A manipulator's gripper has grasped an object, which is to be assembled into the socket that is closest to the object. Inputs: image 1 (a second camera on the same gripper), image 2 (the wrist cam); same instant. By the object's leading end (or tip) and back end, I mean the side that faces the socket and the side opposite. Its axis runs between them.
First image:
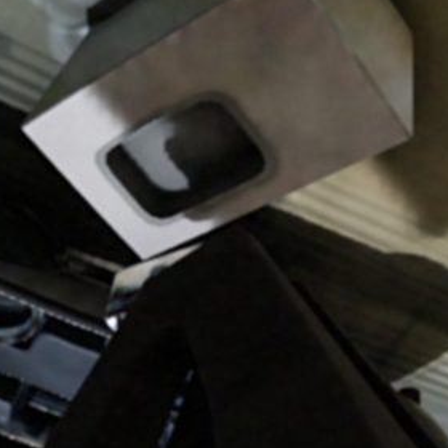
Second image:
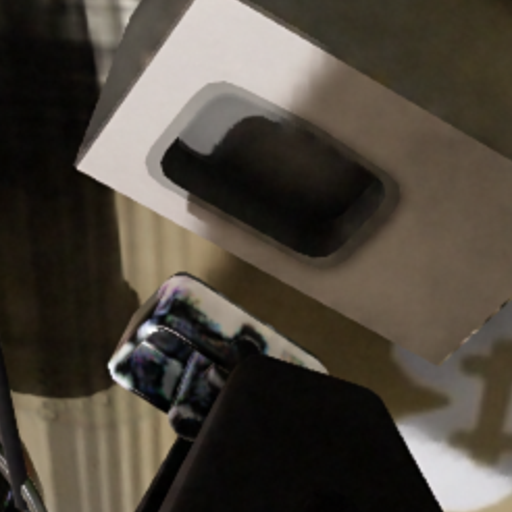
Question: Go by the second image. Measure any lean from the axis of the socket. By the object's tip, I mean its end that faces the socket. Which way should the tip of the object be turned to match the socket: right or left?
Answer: Left
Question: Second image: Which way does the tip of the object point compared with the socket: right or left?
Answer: Right
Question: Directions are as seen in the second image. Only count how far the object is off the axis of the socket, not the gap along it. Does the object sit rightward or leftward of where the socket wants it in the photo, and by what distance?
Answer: Leftward, 1 mm
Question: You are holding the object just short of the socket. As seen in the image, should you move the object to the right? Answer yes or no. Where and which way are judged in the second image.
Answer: Yes
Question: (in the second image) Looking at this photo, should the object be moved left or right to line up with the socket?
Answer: It should be moved right.
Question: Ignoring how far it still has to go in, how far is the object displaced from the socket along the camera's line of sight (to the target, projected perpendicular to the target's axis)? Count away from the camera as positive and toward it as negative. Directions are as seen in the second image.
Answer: +7 mm
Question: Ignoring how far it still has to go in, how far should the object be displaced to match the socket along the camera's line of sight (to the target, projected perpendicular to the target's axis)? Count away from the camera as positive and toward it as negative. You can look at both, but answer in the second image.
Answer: -7 mm
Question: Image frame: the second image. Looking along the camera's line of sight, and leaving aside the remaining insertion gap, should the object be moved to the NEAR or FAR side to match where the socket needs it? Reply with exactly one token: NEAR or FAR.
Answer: NEAR
